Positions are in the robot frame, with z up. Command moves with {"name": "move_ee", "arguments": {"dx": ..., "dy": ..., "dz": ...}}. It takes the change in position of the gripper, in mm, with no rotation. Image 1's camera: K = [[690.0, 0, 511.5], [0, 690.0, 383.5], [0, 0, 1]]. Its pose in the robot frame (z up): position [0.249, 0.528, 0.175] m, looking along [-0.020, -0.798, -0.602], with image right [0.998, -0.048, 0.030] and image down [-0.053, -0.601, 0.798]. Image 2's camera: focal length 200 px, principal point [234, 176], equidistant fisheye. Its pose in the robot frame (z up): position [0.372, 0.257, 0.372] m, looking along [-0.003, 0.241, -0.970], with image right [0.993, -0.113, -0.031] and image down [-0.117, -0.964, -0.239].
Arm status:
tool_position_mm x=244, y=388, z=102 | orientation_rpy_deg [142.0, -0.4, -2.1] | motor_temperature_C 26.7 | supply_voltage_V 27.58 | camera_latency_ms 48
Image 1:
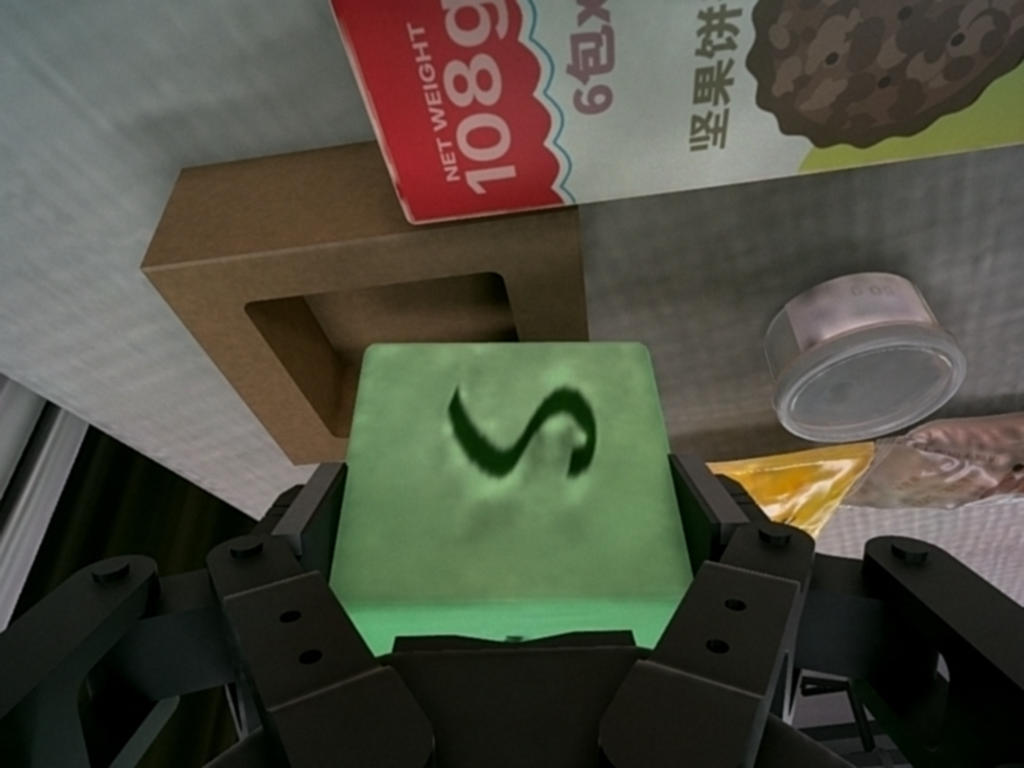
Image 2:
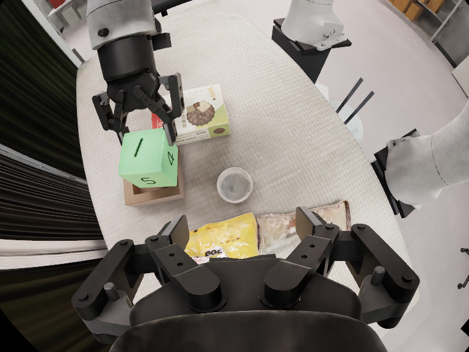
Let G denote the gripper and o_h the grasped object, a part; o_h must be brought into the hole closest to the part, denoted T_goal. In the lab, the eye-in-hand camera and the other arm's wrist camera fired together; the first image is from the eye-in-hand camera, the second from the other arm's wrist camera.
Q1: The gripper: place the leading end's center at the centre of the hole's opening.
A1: {"name": "move_ee", "arguments": {"dx": -31, "dy": 0, "dz": -23}}
